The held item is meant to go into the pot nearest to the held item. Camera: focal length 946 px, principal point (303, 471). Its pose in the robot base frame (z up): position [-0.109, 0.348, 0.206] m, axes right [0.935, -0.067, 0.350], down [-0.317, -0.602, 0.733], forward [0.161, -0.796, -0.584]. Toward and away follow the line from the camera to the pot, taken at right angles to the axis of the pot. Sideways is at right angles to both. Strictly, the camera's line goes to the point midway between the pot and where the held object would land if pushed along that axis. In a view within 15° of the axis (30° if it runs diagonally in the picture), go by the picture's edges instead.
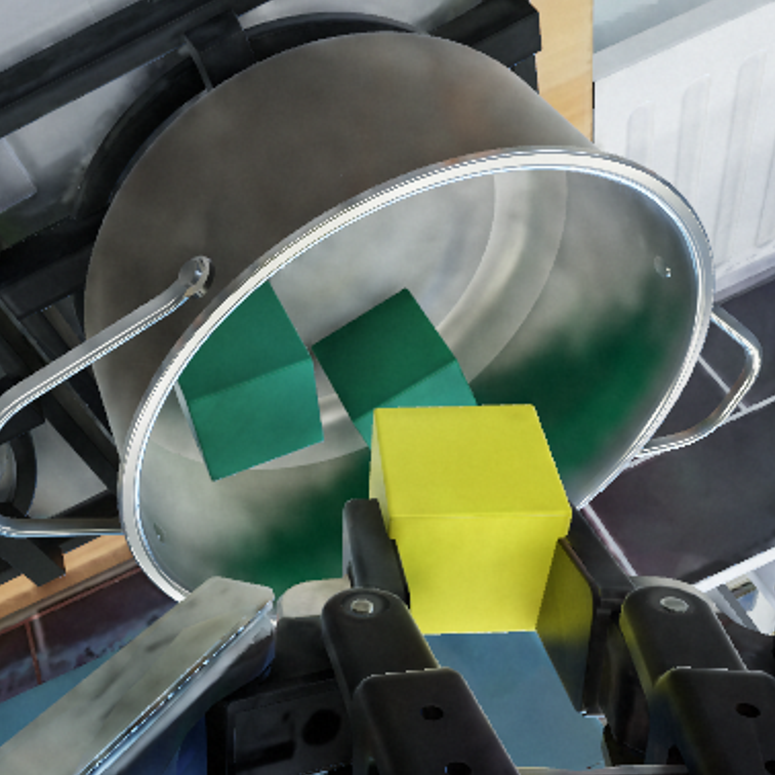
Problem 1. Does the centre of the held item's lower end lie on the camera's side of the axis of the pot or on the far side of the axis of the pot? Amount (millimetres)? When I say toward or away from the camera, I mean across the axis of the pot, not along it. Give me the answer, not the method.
6.5 mm to the camera's side
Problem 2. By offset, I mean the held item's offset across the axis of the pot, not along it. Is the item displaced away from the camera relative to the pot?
No
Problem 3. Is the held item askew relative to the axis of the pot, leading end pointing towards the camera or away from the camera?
away
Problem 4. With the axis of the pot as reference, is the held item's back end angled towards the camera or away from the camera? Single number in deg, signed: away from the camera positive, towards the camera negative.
-18
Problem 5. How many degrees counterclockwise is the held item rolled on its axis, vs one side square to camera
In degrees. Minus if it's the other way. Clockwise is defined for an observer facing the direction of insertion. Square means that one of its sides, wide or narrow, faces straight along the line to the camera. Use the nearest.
-15
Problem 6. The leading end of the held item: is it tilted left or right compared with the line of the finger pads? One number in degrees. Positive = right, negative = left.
-1
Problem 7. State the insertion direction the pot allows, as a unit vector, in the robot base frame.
[0.00, 0.00, -1.00]
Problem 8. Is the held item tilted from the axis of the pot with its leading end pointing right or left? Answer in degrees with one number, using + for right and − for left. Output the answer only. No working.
12
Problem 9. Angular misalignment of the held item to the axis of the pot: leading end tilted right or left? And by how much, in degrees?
12° right
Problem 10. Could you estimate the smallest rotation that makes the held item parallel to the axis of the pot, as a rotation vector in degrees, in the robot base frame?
[12, 17, 0]
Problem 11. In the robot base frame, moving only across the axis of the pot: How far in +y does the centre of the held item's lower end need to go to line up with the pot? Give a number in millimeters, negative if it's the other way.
-6.0
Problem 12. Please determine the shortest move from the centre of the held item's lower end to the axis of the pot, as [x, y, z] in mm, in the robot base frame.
[2.6, -6.0, 0.0]
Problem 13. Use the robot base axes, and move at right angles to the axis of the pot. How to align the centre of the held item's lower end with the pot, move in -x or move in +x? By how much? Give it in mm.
2.6 mm +x
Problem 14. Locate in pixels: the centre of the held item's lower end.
(446, 465)
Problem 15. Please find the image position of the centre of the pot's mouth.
(429, 435)
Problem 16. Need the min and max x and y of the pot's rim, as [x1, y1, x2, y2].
[140, 172, 695, 610]
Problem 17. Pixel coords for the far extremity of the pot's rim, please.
(497, 549)
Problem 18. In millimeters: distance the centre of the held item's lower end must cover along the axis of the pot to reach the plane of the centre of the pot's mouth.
12.4 mm
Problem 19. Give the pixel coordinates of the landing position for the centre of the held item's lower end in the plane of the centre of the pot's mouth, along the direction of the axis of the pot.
(418, 420)
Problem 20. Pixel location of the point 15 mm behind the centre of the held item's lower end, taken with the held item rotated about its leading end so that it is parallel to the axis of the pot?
(482, 526)
